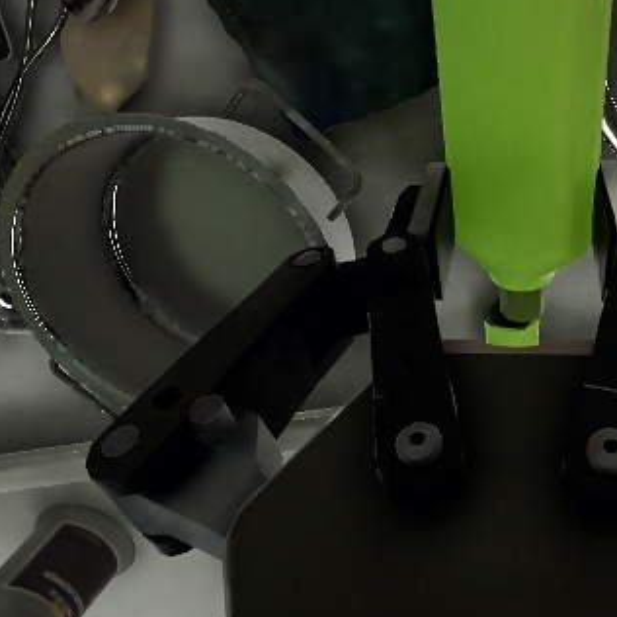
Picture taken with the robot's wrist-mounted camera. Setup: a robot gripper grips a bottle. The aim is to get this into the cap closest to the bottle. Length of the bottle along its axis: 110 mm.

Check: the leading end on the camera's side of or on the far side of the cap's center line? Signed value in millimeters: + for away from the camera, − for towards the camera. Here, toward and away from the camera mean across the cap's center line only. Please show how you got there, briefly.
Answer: Leading end at (522, 308), cap at (511, 312)
Gap along the axis ≈ 4.3 mm
Pushed straight in, it lands at (522, 318)
Its miss has a component of 6.2 px towards the camera
Scale that way ≈ 1.9 px/mm
Offset = 6.2 / 1.9 = 3.3 mm
Answer: -3.3
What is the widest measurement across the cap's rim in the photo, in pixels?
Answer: 48 px
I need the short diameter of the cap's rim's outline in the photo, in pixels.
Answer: 30 px
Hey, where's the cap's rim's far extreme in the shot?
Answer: (511, 297)
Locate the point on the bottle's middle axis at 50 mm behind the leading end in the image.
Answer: (521, 167)
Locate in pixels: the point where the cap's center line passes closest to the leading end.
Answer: (511, 302)
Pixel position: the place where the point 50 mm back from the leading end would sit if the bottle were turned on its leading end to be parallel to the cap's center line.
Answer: (521, 167)
